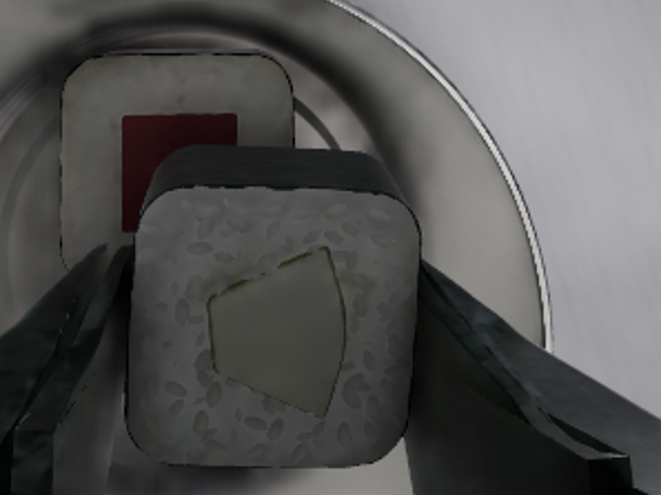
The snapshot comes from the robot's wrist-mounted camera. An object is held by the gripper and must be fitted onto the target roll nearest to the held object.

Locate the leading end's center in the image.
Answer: (269, 265)
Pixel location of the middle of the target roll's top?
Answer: (177, 171)
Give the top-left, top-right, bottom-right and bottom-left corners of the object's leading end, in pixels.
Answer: (152, 139), (399, 149), (382, 386), (138, 383)
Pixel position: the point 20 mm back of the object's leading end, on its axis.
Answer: (274, 319)
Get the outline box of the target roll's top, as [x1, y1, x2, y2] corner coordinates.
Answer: [56, 51, 295, 294]
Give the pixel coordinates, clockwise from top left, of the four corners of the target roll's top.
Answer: (57, 54), (293, 51), (295, 286), (56, 294)
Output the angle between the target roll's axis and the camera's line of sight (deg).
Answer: 11°
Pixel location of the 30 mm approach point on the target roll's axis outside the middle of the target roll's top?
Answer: (161, 207)
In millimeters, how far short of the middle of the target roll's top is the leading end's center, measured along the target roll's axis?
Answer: Hard to tell when looking along the axis: about 8 to 25 mm. A look from the side would help.
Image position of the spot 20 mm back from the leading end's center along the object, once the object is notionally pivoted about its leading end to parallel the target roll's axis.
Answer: (273, 305)
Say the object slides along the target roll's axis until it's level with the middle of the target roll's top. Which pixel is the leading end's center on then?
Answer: (267, 247)
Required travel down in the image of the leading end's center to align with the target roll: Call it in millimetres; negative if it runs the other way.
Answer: -13.9
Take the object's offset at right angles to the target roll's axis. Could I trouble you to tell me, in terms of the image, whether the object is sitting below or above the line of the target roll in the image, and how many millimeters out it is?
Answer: Below, 13.9 mm
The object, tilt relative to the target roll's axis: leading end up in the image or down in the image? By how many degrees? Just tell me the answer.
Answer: up, 6°
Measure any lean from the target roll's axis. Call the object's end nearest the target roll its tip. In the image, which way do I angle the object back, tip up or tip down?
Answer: Tip down
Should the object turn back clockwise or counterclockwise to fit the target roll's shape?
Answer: counterclockwise
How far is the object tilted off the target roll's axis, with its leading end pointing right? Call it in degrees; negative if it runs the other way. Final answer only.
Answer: 0
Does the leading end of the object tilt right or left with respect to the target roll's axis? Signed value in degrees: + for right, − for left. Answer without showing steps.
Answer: 0
